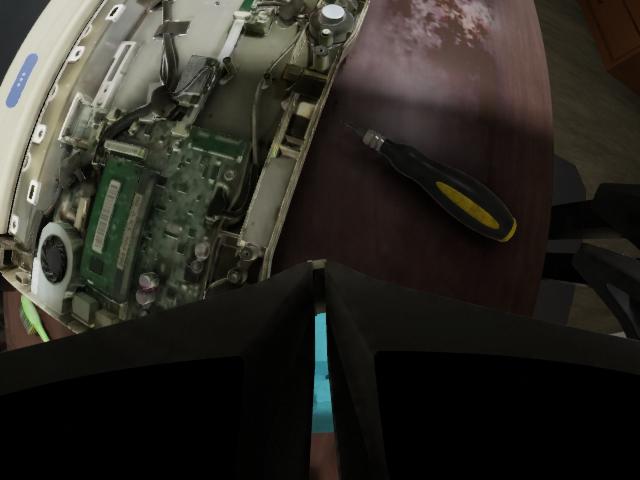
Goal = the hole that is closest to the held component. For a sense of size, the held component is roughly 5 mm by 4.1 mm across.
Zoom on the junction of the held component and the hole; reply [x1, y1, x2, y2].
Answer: [300, 220, 480, 400]
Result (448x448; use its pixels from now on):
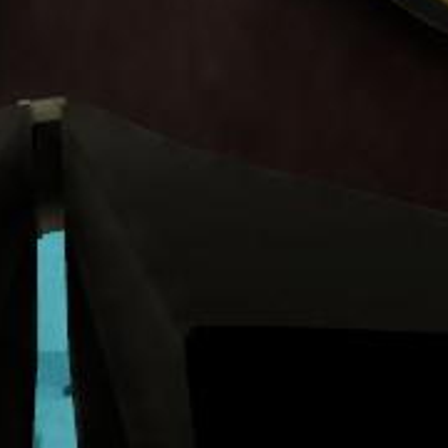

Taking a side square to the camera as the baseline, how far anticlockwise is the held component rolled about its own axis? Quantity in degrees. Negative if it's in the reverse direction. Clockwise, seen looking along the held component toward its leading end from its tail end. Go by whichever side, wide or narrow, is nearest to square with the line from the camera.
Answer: +11

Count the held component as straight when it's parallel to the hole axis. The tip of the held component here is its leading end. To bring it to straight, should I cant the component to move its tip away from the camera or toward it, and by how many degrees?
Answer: Tip toward the camera, 2°

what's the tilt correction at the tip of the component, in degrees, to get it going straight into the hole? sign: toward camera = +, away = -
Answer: +2°

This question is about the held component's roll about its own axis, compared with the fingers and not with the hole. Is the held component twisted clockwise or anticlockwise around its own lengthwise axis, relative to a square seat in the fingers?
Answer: anticlockwise

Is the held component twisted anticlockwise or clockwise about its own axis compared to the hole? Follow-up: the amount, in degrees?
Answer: anticlockwise, 11°
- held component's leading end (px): (49, 224)
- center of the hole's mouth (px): (58, 374)
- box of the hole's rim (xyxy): [25, 350, 93, 401]
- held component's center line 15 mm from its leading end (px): (46, 129)
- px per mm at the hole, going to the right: 6.8
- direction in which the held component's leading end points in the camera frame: [0.02, 0.83, 0.56]
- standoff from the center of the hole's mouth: 31.1 mm
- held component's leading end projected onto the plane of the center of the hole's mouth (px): (58, 366)
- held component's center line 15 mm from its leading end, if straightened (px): (43, 125)
